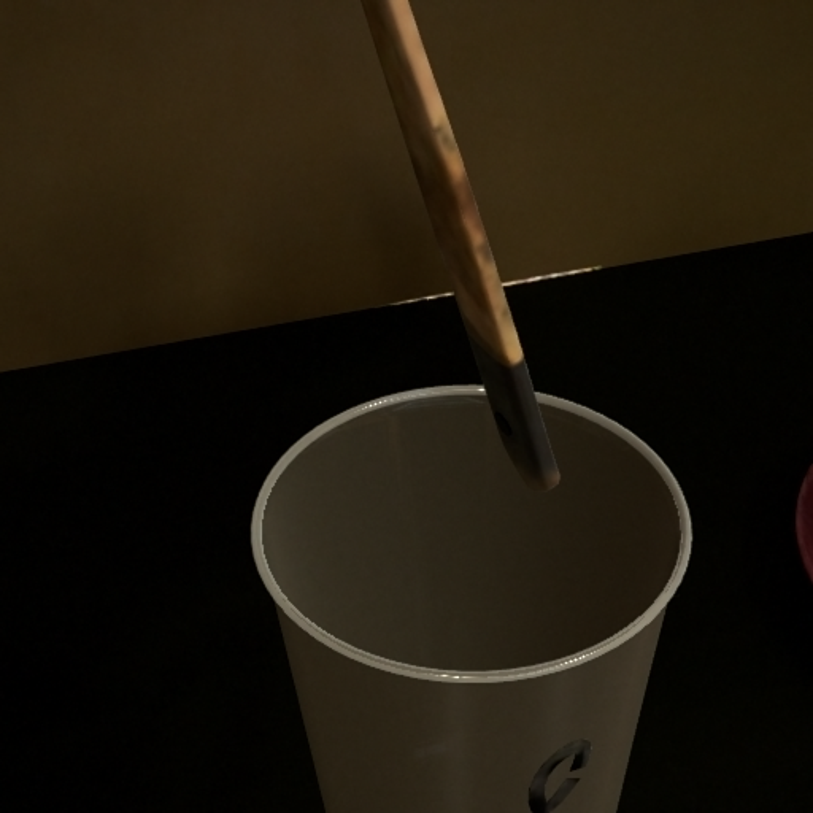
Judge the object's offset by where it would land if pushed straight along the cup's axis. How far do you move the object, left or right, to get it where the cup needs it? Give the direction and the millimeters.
15.2 mm left
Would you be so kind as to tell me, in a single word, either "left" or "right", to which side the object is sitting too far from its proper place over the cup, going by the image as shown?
right
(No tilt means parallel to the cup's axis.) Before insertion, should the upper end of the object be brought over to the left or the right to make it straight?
right
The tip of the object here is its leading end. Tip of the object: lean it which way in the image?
Left
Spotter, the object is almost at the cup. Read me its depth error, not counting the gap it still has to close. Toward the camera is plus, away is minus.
-11.5 mm
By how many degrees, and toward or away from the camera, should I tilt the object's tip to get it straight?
9 degrees, toward the camera.
